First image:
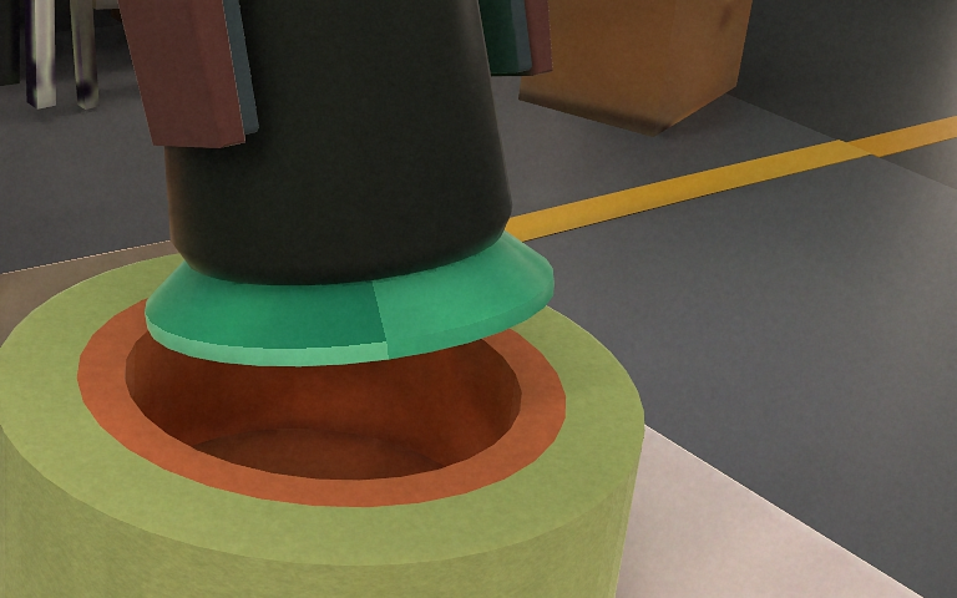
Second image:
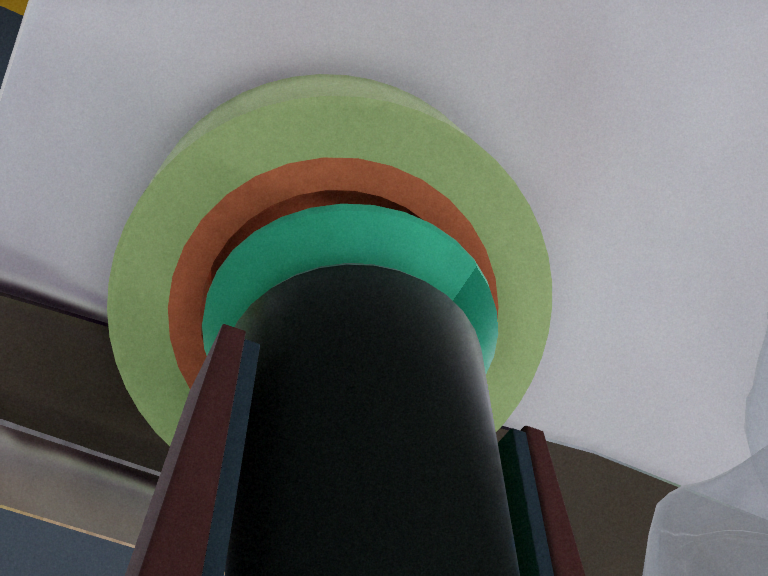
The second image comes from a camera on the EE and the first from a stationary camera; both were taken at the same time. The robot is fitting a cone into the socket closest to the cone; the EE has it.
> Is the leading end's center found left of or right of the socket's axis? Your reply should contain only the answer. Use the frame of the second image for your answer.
Right
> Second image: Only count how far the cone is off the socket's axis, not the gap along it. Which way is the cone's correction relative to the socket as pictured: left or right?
Left
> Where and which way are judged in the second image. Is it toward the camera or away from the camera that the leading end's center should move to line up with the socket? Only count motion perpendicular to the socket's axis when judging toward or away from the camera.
Away
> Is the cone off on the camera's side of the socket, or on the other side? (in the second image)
the camera's side
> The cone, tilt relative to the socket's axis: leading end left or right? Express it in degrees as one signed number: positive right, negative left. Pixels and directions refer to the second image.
+6
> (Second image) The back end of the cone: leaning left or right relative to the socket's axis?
Left
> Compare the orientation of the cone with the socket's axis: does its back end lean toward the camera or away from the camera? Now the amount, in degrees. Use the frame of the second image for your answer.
Away, 13 degrees
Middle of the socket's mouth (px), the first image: [325, 375]
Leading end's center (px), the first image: [351, 300]
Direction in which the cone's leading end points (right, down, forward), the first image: [0.07, 0.96, 0.28]
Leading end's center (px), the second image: [351, 333]
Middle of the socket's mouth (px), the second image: [337, 322]
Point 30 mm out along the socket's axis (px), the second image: [345, 376]
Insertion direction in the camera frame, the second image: [-0.12, -0.37, 0.92]
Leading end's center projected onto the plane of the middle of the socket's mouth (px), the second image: [345, 304]
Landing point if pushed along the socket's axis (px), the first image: [343, 388]
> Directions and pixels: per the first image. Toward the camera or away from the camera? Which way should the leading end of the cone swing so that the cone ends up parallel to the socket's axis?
Away
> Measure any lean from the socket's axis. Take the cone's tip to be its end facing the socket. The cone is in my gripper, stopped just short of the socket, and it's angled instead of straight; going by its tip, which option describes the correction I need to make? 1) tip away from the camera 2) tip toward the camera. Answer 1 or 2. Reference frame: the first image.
1
